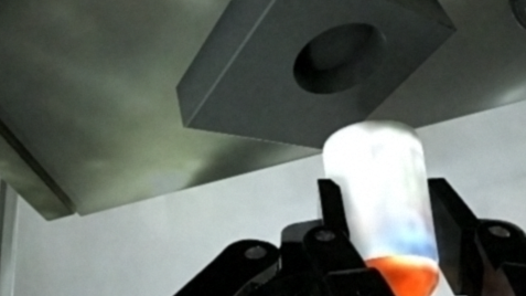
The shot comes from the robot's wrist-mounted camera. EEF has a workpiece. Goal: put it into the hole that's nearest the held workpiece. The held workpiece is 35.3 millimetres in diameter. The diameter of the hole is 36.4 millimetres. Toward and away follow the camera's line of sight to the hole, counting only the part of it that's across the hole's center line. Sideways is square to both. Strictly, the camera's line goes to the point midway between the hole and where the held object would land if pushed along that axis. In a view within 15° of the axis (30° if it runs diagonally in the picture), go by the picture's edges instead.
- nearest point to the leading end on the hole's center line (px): (368, 123)
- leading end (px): (370, 145)
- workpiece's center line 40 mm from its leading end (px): (387, 254)
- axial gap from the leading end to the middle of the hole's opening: 29.4 mm
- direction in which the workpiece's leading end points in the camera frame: [-0.04, -0.84, 0.55]
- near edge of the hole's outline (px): (326, 30)

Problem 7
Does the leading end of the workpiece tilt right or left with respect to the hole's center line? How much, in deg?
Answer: right, 13.4 degrees

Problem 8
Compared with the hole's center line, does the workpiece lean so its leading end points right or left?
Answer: right
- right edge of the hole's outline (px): (386, 39)
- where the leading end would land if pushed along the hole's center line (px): (344, 85)
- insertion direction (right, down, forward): [-0.27, -0.78, 0.56]
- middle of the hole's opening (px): (340, 61)

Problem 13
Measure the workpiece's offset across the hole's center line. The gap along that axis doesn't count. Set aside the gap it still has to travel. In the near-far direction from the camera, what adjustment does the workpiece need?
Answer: Move it nearer the camera.

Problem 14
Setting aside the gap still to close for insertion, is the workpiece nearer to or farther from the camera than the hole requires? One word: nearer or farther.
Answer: farther
